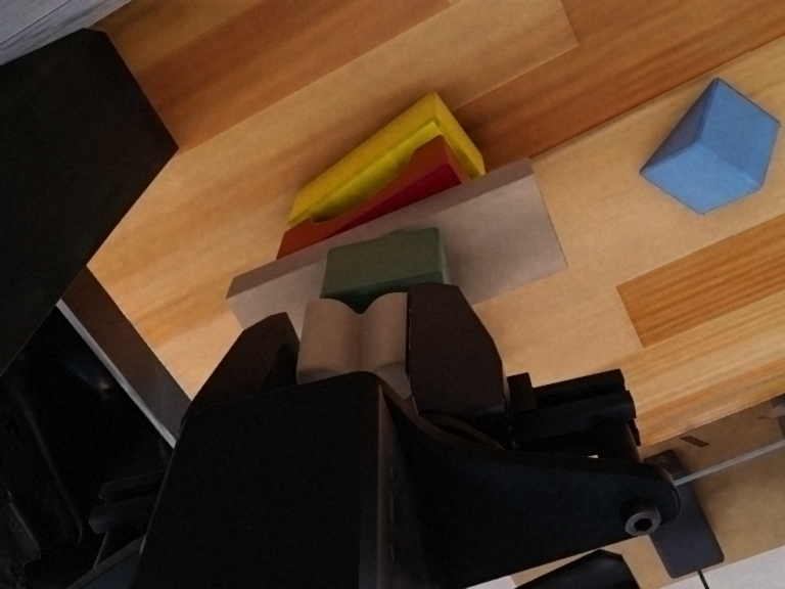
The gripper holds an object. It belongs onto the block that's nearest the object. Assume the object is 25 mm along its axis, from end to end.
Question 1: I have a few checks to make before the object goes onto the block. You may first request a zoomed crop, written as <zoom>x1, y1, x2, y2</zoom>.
<zoom>140, 170, 520, 550</zoom>
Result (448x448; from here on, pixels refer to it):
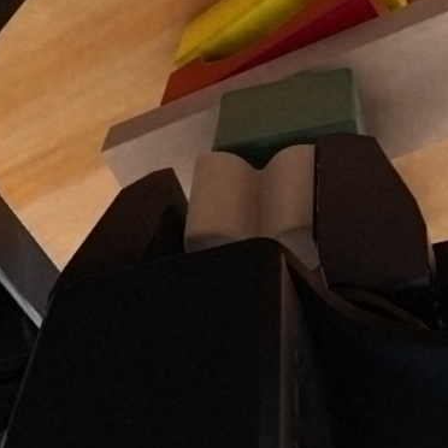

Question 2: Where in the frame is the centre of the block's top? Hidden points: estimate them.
(296, 199)

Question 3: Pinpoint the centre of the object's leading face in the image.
(263, 198)

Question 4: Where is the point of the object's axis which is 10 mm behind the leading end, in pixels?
(262, 230)

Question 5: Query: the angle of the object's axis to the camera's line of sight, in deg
36

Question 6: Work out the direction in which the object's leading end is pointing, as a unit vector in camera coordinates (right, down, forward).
[-0.01, -0.55, 0.84]

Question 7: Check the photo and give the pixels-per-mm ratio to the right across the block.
5.0

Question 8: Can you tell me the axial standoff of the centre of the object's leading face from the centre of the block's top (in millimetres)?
4.9

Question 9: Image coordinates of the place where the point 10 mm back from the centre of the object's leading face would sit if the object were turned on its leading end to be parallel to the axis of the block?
(261, 225)

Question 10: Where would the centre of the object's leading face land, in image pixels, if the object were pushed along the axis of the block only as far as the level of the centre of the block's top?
(264, 185)

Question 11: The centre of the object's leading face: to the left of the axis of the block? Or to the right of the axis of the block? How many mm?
6.5 mm left

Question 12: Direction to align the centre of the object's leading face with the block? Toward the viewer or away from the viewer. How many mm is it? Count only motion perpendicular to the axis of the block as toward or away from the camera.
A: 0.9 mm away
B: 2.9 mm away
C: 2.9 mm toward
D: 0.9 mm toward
B

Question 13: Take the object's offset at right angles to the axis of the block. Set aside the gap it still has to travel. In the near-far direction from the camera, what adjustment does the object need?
Move it farther from the camera.

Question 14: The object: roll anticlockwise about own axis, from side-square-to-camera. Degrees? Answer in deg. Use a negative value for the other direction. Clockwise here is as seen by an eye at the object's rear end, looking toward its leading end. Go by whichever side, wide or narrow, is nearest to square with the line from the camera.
6

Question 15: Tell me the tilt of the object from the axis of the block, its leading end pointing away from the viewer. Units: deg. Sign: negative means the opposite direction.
-5

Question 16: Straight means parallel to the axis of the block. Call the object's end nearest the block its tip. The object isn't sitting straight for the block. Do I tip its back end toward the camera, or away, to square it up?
Toward

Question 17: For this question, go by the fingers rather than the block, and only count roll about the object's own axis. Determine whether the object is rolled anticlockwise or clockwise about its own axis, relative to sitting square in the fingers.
clockwise

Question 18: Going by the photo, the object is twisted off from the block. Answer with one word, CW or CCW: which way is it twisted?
CW

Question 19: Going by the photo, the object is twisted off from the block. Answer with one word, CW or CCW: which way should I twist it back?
CCW
